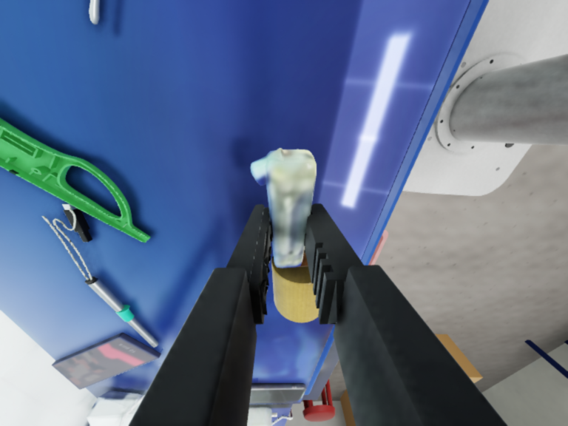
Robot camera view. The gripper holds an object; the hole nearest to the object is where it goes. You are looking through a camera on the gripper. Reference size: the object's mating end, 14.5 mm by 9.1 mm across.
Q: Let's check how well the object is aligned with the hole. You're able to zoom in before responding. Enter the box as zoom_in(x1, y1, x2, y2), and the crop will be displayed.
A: zoom_in(220, 140, 360, 280)
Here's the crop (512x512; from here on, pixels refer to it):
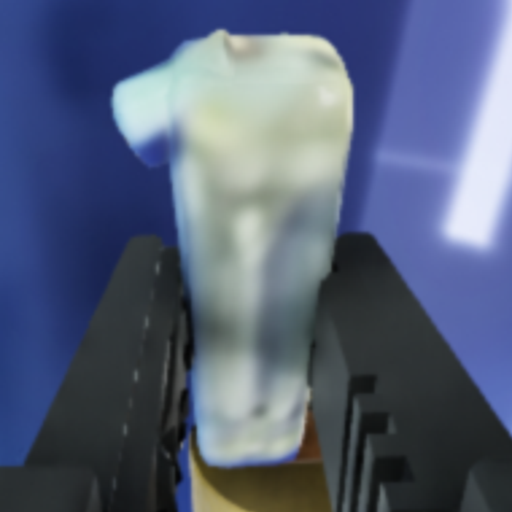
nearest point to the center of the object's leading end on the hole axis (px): (296, 429)
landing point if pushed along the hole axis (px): (248, 449)
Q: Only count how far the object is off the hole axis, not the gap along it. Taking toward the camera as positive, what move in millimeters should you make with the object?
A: -3.6 mm
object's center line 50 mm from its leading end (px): (252, 174)
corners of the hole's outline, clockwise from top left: (243, 415), (339, 410), (354, 456), (248, 462)
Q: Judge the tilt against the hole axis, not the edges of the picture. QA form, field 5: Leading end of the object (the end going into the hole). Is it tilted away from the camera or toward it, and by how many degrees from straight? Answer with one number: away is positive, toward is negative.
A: 19°
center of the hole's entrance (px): (296, 435)
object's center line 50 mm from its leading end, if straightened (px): (247, 102)
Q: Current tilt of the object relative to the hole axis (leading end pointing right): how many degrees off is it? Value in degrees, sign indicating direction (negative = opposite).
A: -1
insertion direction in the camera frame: [0.01, 0.89, 0.46]
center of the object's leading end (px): (248, 444)
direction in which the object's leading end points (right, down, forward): [0.01, 0.69, 0.72]
